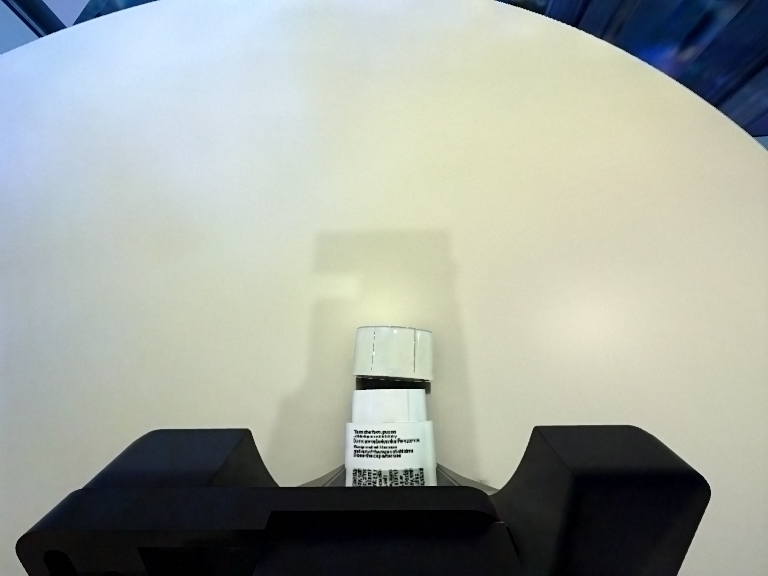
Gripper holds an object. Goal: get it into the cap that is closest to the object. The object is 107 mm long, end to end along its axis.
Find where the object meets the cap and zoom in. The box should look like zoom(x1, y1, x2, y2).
zoom(340, 340, 480, 480)
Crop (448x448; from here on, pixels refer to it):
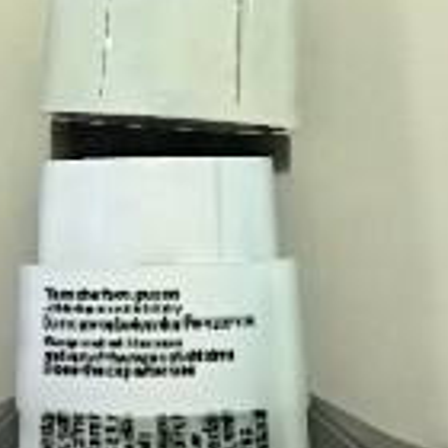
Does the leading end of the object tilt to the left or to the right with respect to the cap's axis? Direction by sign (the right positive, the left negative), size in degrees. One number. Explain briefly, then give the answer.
Leading end at [156, 162]
30 mm back along its center line: [161, 363]
If it were straight, that would be at [146, 361]
The difference has a component of 15.5 px to the right
At about 6.25 px/mm, that's 15.5 / 6.25 = 2.5 mm
Its rear end leans asin(2.5 / 30) = 5° that way, so its leading end points to the left
=> -5
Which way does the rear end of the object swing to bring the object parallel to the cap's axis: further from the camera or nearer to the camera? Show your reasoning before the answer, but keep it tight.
If it were straight, the object would be seen about 89° from end-on
It's seen about 87° from end-on
Its rear end leans 89 - 87 = 2° nearer to the camera, so its leading end points further from the camera
=> Further
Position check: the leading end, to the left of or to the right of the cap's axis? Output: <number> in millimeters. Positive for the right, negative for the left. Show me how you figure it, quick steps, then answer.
Leading end at [156, 162], cap at [167, 123]
Gap along the axis ≈ 6.5 mm
Pushed straight in, it lands at [158, 123]
Its miss has a component of 9.0 px to the left
Scale that way ≈ 5.67 px/mm
Offset = 9.0 / 5.67 = 1.6 mm
=> -1.6
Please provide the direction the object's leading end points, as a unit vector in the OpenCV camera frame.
[-0.02, -0.91, 0.42]
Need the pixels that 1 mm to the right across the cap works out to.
5.7
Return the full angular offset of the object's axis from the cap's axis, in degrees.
5
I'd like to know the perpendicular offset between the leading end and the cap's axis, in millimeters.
2.4
